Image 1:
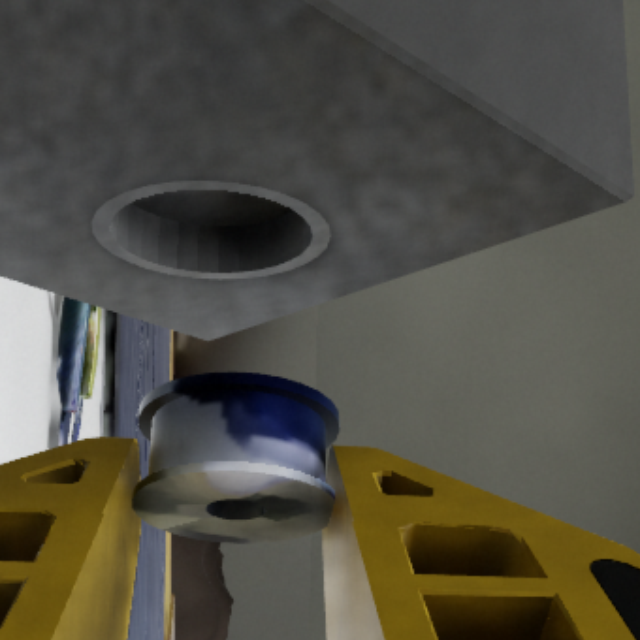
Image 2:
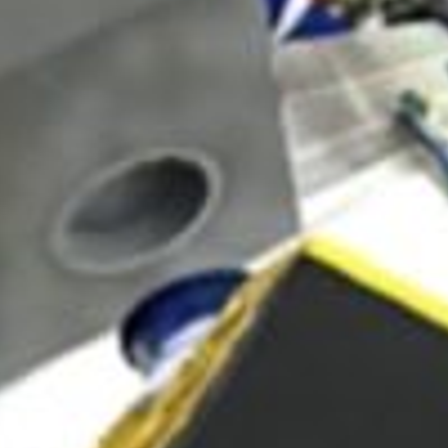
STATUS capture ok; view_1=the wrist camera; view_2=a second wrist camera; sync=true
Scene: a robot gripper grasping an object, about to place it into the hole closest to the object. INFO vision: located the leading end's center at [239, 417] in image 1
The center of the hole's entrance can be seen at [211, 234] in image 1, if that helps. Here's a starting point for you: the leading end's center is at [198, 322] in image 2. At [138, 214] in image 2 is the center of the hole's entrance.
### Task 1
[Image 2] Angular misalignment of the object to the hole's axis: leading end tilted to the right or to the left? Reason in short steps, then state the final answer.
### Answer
Leading end at [198, 322]
10 mm back along its center line: [222, 383]
If it were straight, that would be at [233, 382]
The difference has a component of 9.5 px to the left
At about 7.92 px/mm, that's 9.5 / 7.92 = 1.2 mm
Its tail end leans asin(1.2 / 10) = 7° that way, so its leading end points to the right
Final answer: Right
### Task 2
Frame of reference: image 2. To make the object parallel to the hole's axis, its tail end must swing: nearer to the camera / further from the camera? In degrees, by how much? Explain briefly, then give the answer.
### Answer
If it were straight, the object would be seen about 64° from end-on
It's seen about 57° from end-on
Its tail end leans 64 - 57 = 7° nearer to the camera, so its leading end points further from the camera
Final answer: Further, 7 deg
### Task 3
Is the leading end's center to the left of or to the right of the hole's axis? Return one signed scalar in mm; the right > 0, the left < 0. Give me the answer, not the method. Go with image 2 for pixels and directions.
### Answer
0.0
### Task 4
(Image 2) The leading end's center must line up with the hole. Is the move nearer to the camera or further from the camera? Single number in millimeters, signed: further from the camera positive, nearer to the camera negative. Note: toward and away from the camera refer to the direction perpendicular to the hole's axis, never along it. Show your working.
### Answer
Image 2: leading end at [198, 322], hole at [138, 214]
Image 1: leading end at [239, 417], hole at [211, 234]
Let g be the gap along the axis, d the offset away from image 2's camera, and s the offset to the right in image 2
s ≈ 0.0 mm
In image 2 it looks 16.4 mm out along the axis: 0.84 g + 0.54 d = 16.4
In image 1 it looks 3.6 mm across the axis (right is positive): -0.6 d + 0.8 s = 3.6
Solving: g = 23.4 mm, d = -6.0 mm
Final answer: 6.0
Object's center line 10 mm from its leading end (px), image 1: [236, 502]
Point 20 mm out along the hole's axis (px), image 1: [207, 398]
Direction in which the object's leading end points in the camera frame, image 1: [0.01, -0.92, 0.39]
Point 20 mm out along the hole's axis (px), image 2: [197, 319]
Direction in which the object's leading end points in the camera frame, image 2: [-0.31, -0.56, 0.77]
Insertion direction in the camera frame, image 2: [-0.44, -0.60, 0.67]
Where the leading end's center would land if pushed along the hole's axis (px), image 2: [127, 194]
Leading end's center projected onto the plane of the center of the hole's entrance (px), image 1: [244, 219]
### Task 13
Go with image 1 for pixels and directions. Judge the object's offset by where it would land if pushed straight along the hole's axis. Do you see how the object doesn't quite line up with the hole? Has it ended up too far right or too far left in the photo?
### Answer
It's ended up too far right.
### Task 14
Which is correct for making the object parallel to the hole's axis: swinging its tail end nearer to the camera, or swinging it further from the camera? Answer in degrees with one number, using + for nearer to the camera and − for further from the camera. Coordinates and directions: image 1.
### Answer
-10
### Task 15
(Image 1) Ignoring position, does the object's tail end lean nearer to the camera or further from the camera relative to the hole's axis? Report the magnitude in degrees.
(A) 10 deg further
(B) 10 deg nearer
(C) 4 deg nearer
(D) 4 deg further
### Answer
B
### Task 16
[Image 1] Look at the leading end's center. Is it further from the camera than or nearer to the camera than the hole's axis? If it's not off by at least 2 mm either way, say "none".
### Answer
Nearer
